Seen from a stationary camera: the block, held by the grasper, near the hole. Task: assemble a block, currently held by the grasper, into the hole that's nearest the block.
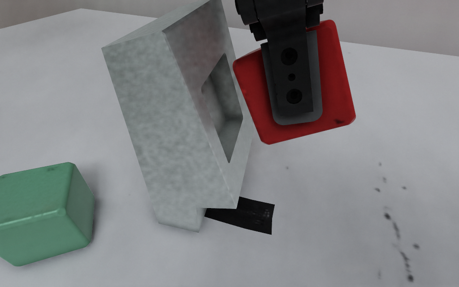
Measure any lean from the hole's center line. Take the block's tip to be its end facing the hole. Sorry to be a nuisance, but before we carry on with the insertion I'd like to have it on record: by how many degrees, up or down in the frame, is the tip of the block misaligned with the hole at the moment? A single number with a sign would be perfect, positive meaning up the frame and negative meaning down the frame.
-11°
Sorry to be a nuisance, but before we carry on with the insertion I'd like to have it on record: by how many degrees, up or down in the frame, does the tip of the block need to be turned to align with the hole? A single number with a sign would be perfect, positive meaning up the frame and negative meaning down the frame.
+11°
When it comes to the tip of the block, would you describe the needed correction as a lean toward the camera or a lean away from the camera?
Toward
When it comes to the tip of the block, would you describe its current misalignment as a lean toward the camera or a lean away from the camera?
Away
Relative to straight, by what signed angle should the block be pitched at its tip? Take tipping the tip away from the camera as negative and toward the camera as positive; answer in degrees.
+2°
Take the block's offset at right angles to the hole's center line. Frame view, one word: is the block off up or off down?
up
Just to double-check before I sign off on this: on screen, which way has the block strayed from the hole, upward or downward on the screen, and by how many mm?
Upward, 4.0 mm
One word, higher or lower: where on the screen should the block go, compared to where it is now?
lower
